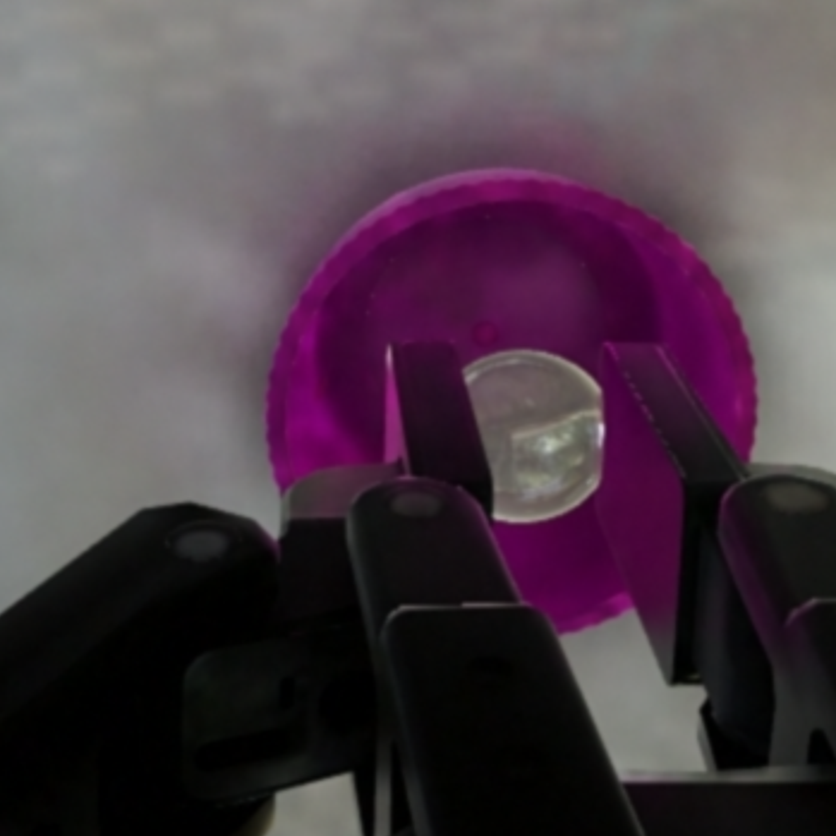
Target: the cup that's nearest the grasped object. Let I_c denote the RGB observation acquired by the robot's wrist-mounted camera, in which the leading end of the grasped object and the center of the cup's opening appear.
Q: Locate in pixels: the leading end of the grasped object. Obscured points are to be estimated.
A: (518, 427)
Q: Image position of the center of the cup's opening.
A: (512, 421)
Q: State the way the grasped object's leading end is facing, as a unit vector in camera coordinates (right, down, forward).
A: [-0.04, -0.28, 0.96]
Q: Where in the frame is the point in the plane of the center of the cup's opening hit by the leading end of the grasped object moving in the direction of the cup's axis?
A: (515, 418)
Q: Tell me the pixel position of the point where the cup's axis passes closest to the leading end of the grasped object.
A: (515, 431)
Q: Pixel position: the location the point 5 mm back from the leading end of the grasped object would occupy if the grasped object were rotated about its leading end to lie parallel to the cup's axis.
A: (523, 444)
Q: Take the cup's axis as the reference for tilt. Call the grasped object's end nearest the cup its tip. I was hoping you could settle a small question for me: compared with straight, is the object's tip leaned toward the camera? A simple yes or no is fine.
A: Yes
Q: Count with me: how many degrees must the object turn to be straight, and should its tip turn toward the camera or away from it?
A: 3 degrees, away from the camera.
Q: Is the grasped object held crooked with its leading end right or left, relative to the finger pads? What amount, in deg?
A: 0°
